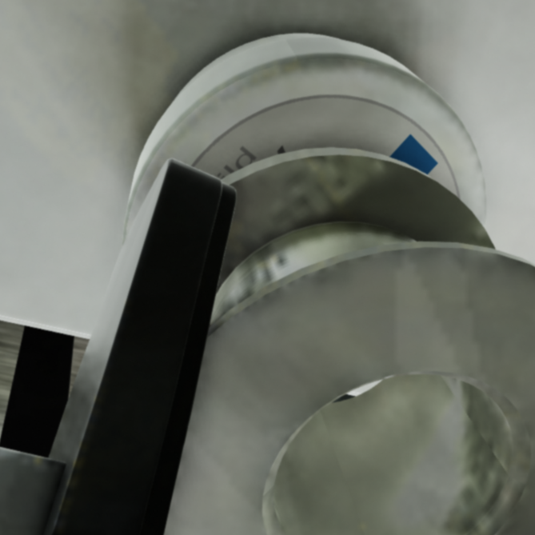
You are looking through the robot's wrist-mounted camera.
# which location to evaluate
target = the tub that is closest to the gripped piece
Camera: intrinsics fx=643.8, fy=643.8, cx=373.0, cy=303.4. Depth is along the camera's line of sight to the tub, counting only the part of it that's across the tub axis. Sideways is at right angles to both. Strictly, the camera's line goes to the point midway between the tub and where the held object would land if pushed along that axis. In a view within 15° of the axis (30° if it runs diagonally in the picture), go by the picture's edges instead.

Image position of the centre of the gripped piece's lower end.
[329, 329]
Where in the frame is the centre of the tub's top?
[321, 253]
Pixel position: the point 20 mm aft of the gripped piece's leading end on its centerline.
[367, 402]
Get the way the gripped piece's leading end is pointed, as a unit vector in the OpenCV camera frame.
[-0.29, -0.41, 0.87]
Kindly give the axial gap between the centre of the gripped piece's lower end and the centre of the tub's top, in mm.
20.5
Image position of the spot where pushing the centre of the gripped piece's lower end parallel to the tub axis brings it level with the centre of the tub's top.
[297, 266]
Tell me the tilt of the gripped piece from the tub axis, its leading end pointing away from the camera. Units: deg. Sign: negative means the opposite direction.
6.4
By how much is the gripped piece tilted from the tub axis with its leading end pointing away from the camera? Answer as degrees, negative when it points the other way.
6.4
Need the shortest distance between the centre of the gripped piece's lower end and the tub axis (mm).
4.7
